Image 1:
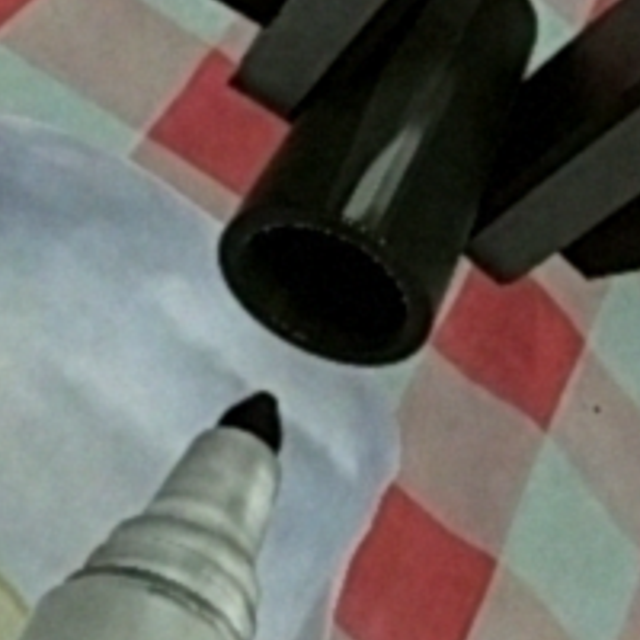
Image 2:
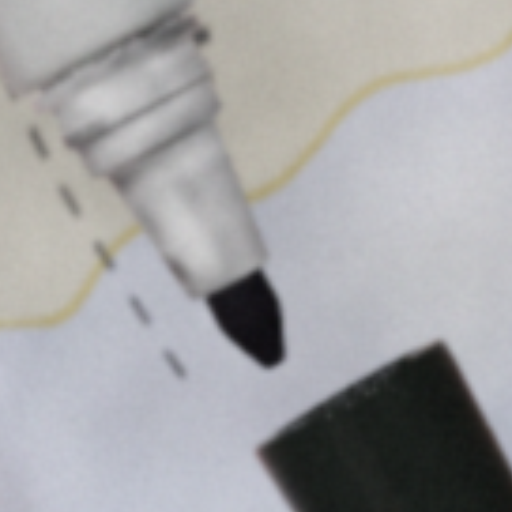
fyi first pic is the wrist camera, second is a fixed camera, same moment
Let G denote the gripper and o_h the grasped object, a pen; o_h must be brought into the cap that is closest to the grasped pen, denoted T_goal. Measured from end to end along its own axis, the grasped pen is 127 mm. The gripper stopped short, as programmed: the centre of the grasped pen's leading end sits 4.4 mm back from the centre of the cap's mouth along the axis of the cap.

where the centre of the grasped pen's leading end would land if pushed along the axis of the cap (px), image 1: [286, 359]
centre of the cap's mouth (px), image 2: [346, 392]
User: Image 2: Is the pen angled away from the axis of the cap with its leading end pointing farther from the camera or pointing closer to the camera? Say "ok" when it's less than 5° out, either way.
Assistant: farther
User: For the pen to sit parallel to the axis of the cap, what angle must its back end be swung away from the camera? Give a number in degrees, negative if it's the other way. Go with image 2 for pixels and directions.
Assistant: 10
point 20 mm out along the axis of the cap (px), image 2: [206, 152]
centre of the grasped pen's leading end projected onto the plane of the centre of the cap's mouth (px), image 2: [304, 412]
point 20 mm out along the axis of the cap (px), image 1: [218, 493]
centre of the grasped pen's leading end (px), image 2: [276, 364]
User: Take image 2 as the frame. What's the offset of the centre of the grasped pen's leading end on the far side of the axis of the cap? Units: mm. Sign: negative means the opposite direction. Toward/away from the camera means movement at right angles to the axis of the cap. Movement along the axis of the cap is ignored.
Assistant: 9.2
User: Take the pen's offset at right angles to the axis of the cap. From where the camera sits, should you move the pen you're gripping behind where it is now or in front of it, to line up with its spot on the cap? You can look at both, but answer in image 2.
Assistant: In front
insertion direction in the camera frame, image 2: [0.51, 0.85, 0.15]
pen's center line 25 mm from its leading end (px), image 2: [118, 69]
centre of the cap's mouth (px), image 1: [322, 291]
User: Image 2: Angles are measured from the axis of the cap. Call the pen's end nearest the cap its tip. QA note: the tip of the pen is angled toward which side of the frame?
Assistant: Left
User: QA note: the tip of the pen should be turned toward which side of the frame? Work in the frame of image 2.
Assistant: Right
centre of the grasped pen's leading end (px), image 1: [267, 397]
